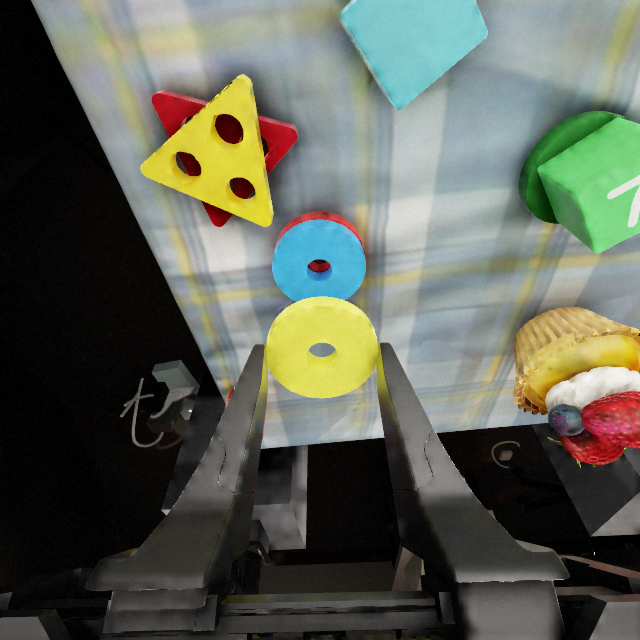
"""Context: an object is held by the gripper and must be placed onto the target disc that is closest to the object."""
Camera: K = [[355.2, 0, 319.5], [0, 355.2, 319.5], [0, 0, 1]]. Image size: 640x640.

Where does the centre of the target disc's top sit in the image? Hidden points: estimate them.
(319, 270)

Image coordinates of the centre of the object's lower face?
(321, 344)

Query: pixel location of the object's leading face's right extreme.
(375, 343)

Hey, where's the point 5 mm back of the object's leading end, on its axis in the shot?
(322, 351)

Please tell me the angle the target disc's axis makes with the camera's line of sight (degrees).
32.6

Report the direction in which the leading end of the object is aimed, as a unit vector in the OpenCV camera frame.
[-0.01, -0.50, 0.87]

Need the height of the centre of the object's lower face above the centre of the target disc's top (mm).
38.3

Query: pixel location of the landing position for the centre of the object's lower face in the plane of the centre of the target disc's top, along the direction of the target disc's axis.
(320, 289)

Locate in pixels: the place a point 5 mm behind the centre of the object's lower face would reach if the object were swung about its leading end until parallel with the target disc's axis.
(322, 353)

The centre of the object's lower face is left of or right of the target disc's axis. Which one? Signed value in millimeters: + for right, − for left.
0.6

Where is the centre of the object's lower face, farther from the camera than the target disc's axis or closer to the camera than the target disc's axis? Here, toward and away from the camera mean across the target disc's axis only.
Farther

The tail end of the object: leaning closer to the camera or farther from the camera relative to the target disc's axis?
Closer

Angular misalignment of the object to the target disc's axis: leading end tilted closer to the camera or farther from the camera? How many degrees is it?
10.8° farther
